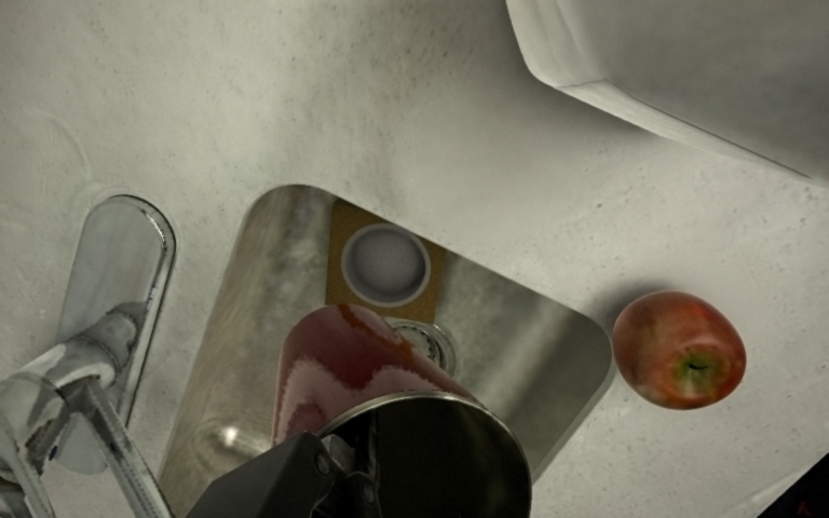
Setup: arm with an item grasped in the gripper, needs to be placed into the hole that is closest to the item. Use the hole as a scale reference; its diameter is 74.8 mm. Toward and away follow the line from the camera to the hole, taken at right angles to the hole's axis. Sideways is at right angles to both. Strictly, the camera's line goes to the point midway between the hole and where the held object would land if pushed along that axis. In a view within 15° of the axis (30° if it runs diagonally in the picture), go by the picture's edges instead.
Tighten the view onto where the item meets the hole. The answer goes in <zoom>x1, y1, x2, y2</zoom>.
<zoom>40, 38, 520, 518</zoom>
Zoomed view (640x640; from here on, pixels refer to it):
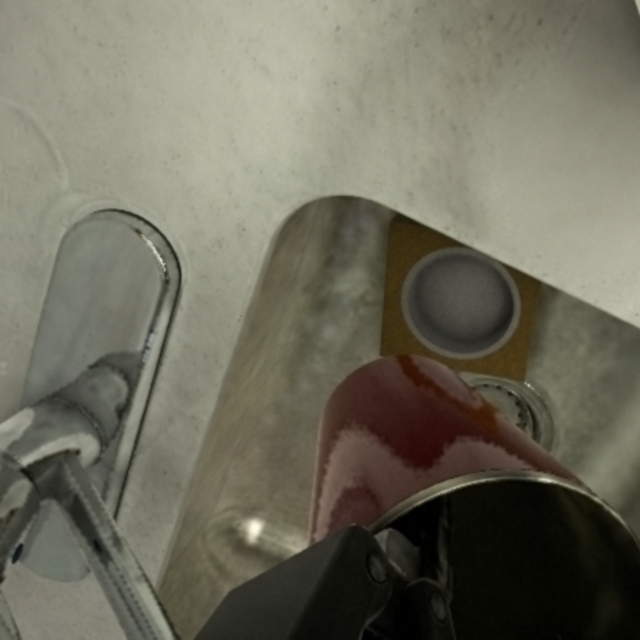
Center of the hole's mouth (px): (460, 305)
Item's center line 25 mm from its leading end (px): (408, 452)
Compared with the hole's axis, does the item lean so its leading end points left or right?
Left
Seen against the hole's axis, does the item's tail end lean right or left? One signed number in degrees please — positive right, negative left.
17
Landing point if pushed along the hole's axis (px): (462, 292)
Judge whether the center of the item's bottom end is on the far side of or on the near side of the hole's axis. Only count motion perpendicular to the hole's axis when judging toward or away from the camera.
Near side
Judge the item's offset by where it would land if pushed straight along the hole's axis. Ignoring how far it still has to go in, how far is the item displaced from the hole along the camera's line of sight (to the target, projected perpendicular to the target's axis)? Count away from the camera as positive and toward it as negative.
-10 mm
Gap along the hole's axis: 170 mm
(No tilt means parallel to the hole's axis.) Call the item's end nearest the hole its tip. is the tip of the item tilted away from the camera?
yes
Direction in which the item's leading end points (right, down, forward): [-0.30, -0.16, 0.94]
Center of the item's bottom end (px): (399, 429)
